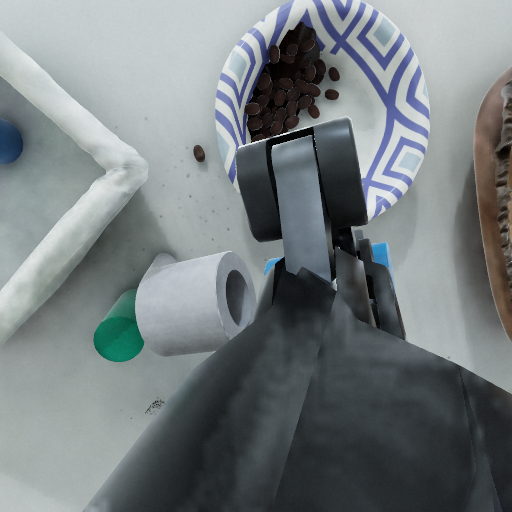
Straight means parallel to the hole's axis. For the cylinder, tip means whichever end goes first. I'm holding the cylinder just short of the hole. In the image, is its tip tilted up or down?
Up
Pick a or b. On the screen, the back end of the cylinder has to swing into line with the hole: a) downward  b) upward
b
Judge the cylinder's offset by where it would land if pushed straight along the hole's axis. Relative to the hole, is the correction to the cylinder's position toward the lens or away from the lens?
Toward the lens
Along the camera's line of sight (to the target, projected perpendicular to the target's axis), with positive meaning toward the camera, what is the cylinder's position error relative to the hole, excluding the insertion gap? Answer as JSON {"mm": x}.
{"mm": -4.0}
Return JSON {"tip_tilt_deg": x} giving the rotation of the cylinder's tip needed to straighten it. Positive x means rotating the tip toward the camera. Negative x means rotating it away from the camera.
{"tip_tilt_deg": 5}
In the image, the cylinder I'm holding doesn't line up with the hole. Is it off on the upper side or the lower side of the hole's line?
upper
